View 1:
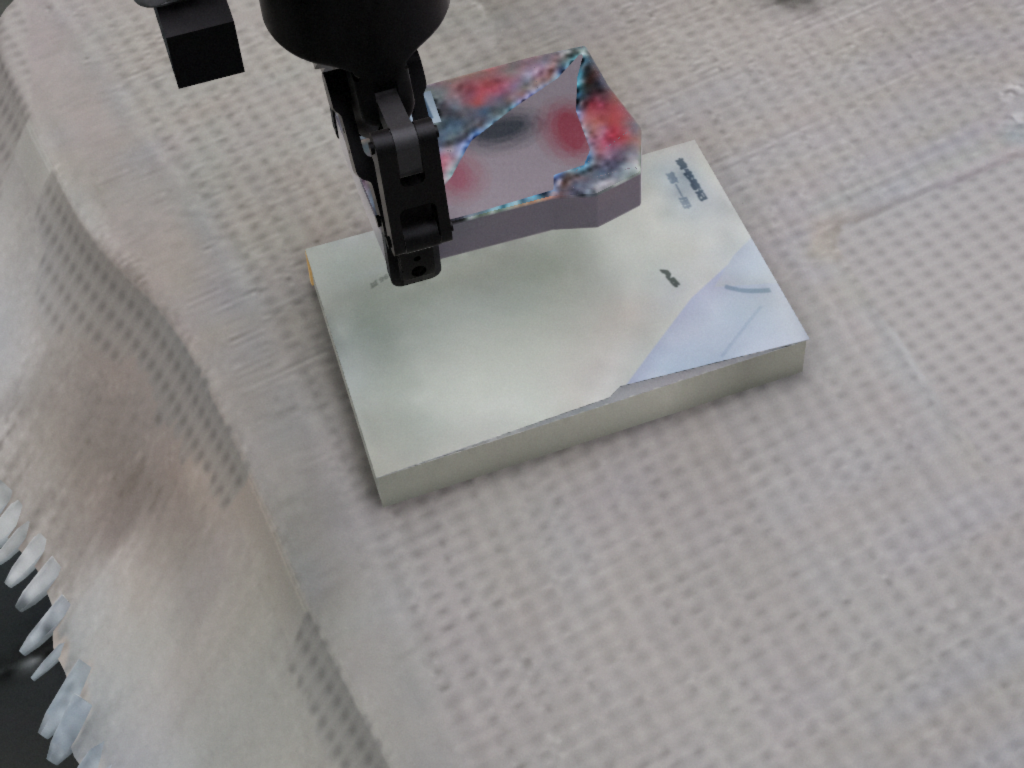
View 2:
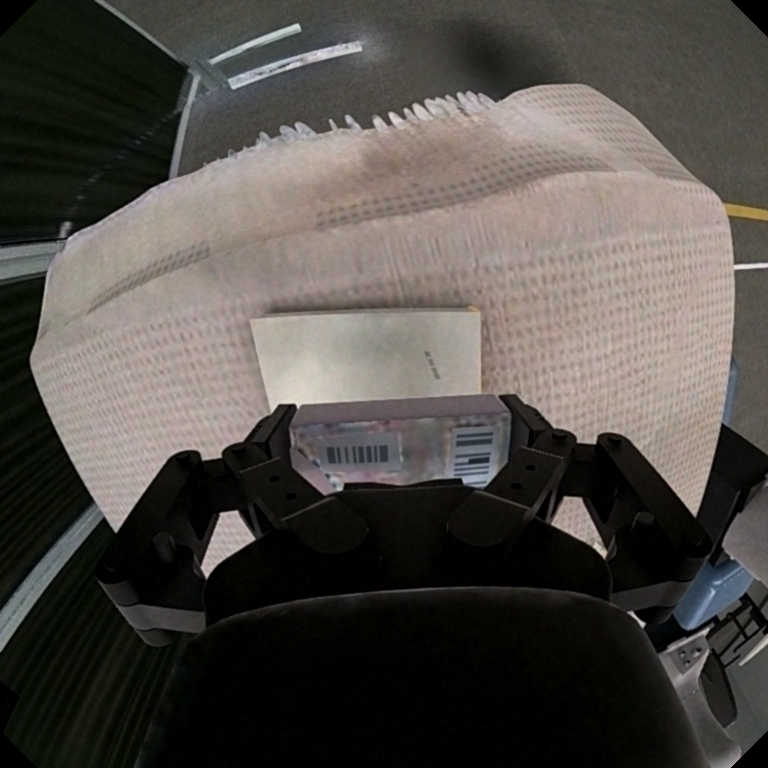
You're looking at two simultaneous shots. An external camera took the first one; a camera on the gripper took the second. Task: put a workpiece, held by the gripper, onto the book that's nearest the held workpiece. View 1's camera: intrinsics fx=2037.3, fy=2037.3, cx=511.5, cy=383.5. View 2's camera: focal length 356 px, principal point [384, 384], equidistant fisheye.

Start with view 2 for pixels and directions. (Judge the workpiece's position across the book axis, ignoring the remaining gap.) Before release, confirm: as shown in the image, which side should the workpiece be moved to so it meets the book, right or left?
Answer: Left
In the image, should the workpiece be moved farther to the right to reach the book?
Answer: No
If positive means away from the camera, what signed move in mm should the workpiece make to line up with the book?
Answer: +16 mm
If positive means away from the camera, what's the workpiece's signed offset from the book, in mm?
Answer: -16 mm
